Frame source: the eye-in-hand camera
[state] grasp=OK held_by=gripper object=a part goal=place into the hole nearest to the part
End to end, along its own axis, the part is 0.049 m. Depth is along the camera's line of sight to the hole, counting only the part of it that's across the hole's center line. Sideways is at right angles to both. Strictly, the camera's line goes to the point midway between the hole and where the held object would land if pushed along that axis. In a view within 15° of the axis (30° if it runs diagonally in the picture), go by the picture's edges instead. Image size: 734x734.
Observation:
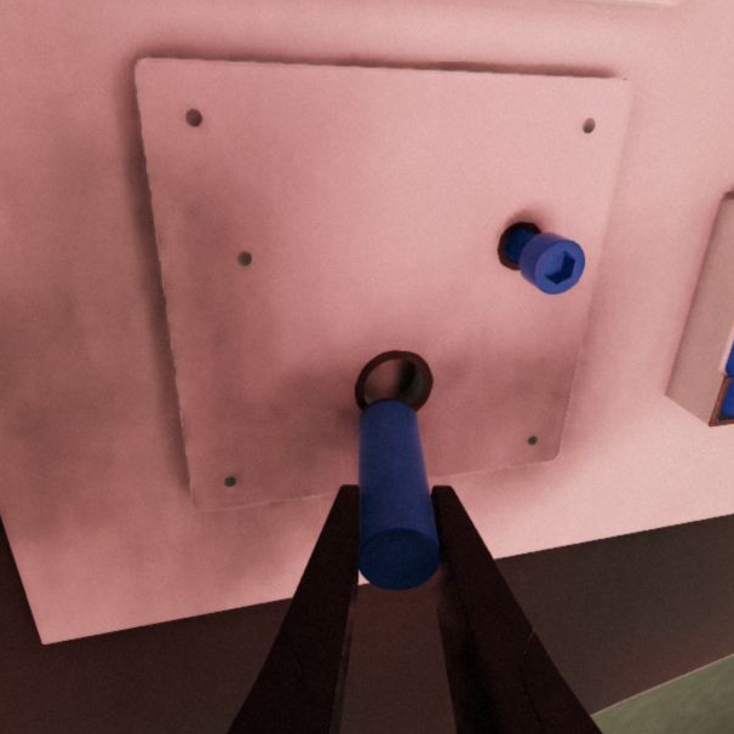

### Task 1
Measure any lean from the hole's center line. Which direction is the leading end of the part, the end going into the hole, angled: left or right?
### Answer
right
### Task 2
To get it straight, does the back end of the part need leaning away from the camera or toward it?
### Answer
Away from the camera
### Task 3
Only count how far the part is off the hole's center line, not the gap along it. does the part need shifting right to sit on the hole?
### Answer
yes
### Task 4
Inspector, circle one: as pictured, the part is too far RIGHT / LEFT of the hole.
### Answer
Left
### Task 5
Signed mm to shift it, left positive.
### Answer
-6.0 mm
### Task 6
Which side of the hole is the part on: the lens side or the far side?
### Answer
the far side
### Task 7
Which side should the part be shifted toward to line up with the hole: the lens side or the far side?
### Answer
the lens side
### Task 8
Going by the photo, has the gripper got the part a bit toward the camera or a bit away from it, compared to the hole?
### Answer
A bit away from the camera, 6.8 mm.
